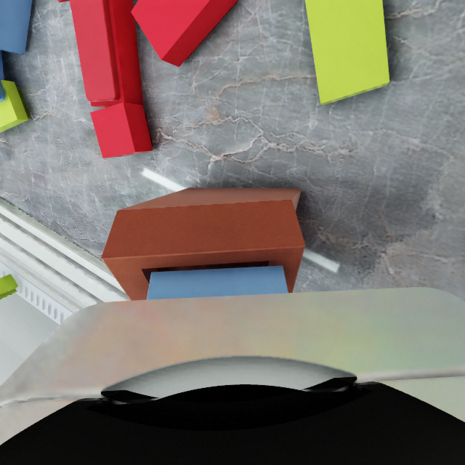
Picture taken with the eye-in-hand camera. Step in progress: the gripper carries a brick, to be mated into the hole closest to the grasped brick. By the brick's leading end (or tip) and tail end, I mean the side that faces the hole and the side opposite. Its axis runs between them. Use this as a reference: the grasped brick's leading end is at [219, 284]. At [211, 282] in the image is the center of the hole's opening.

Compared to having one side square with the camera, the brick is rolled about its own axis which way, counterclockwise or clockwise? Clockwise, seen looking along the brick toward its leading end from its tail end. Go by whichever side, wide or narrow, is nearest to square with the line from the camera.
Counterclockwise

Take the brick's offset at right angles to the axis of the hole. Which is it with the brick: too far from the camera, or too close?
Too far from the camera, 1.8 mm.

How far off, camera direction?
1.8 mm too far from the camera.

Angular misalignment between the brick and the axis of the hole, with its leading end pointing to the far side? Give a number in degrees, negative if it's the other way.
-1
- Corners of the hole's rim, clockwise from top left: [140, 268], [276, 260], [271, 293], [157, 300]
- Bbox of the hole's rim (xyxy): [140, 260, 276, 300]
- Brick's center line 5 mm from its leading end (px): [219, 293]
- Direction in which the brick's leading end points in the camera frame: [-0.05, -0.76, 0.64]
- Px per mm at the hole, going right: 1.9

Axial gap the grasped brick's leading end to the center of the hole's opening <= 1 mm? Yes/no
Yes
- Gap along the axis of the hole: 0.0005 m
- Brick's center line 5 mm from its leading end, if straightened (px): [219, 293]
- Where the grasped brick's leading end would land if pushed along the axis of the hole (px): [219, 283]
